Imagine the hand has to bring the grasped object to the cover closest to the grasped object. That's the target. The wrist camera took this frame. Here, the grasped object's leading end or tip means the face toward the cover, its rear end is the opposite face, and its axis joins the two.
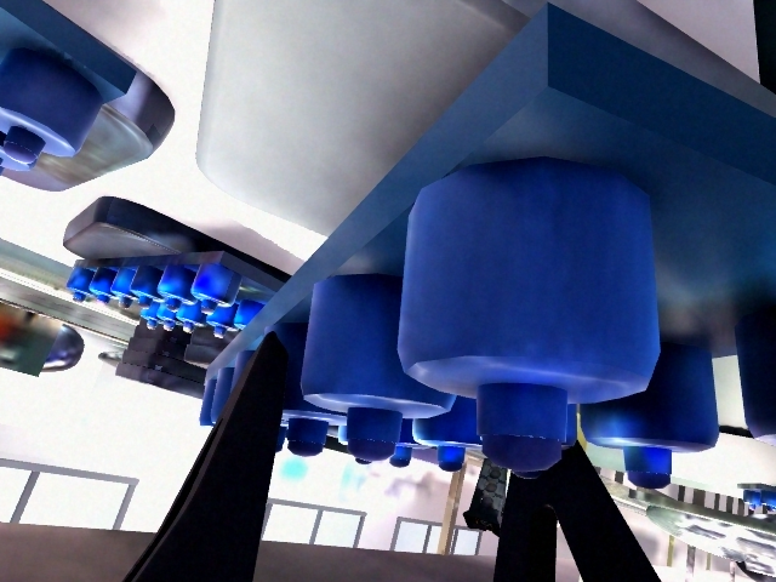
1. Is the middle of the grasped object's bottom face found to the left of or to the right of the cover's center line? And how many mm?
right, 1.4 mm
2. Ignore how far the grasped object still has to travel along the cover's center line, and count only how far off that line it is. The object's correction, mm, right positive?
-1.4 mm
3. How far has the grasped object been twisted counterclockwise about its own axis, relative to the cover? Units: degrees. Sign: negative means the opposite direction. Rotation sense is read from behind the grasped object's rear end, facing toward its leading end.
-1
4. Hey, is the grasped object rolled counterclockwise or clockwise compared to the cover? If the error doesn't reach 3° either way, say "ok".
ok
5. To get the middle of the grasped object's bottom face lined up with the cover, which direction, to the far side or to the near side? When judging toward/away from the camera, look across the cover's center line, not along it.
far side
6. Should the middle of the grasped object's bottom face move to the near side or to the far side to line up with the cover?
far side
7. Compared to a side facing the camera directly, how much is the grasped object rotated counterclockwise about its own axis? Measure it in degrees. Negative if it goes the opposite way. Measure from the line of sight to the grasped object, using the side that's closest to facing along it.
-25
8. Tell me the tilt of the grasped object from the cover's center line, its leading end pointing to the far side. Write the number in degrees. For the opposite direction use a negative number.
2
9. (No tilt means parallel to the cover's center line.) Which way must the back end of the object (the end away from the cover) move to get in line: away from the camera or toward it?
Away from the camera
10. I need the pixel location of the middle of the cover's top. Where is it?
[433, 196]
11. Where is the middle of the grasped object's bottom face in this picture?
[400, 339]
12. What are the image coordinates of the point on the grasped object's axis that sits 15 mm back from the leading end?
[395, 410]
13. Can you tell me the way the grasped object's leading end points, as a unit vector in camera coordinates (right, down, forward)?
[0.09, -0.95, 0.31]
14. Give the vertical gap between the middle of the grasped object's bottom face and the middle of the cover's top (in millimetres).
38.5 mm
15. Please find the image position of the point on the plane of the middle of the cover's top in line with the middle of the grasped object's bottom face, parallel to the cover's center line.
[441, 185]
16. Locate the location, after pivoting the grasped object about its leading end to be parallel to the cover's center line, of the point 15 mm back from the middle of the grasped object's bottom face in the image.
[382, 408]
